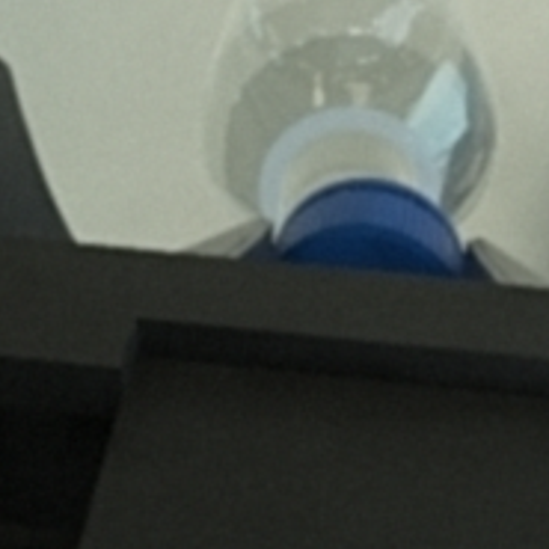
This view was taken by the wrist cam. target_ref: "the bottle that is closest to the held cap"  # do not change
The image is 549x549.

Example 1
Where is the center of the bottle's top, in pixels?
[350, 229]
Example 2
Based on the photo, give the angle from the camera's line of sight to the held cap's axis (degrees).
30°
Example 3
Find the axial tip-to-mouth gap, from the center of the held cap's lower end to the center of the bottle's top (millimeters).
10.2 mm
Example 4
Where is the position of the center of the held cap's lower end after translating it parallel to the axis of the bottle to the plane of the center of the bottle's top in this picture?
[367, 233]
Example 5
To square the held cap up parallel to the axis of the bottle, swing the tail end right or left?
right
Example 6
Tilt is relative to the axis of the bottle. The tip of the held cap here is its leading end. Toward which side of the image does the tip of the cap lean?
Right
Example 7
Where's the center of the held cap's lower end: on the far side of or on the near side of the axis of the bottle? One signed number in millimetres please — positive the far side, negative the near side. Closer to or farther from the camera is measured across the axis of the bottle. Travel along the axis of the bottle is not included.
+0.7
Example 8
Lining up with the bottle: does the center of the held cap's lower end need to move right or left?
left
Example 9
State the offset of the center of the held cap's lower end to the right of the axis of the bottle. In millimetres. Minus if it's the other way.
+2.8
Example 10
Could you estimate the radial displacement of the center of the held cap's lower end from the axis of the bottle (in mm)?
2.9 mm
